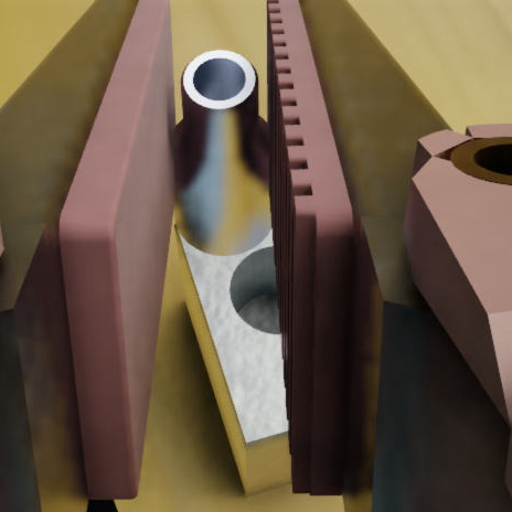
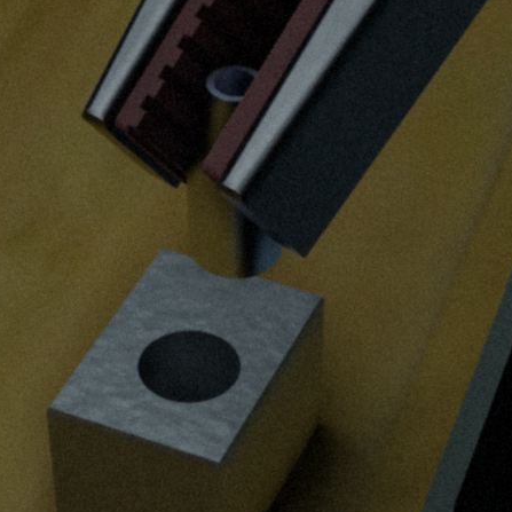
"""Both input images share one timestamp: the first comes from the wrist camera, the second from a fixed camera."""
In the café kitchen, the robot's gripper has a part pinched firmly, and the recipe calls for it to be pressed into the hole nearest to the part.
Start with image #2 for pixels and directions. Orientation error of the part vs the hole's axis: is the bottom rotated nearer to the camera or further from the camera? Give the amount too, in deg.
Nearer, 1°

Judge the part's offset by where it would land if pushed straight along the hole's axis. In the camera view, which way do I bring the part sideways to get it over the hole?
To the left

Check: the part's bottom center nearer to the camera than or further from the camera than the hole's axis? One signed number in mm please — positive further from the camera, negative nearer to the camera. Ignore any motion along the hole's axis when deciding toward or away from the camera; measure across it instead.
-3.3

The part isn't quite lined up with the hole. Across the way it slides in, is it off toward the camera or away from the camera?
toward
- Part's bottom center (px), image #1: (224,213)
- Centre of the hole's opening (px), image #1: (279,289)
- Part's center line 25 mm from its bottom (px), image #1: (219,79)
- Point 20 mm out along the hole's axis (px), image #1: (282,214)
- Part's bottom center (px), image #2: (236,248)
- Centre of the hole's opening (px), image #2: (189,366)
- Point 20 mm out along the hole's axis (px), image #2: (185,252)
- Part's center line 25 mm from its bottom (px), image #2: (235,83)
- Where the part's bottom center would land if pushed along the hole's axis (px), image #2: (237,382)
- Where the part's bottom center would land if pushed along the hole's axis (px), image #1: (229,301)

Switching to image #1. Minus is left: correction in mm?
6.8 mm
